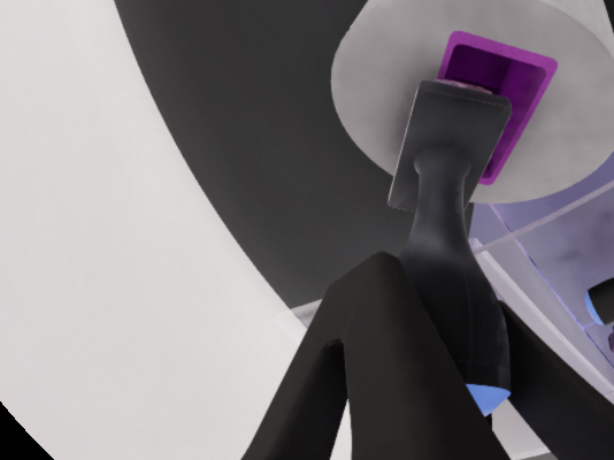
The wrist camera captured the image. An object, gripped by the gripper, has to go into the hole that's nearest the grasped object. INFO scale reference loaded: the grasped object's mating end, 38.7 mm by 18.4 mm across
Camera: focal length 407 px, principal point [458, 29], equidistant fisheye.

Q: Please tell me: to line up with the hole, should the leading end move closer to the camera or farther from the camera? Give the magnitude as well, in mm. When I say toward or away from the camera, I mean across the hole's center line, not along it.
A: 4.6 mm closer
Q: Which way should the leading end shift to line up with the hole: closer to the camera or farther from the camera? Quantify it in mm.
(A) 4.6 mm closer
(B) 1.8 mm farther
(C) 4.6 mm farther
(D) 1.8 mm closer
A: A
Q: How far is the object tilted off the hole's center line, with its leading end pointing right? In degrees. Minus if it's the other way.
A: -7
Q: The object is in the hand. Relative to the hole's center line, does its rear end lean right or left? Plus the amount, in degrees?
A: 7° right
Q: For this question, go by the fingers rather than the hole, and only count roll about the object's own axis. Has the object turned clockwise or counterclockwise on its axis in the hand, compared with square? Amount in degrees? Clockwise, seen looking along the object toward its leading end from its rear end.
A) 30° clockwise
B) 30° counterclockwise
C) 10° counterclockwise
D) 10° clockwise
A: B
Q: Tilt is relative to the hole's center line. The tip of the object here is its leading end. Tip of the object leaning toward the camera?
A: No
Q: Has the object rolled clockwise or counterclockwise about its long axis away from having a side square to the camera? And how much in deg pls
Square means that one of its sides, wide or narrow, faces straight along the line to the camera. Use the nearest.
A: 12° clockwise
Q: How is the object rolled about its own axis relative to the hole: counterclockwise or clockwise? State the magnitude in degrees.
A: 0°
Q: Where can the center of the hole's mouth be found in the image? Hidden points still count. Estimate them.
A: [475, 122]
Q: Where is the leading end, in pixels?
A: [444, 138]
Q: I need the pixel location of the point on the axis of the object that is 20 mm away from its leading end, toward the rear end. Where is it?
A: [440, 208]
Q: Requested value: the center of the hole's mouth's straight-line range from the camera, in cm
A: 9.2 cm
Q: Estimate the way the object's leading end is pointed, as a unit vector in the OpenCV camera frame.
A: [0.01, -0.49, 0.87]
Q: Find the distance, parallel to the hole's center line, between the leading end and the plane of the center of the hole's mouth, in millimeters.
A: 2.5 mm
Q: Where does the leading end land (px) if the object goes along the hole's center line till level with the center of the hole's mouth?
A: [445, 130]
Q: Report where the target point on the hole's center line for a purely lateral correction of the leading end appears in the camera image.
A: [473, 130]
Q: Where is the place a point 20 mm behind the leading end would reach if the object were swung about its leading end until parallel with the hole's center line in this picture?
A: [426, 211]
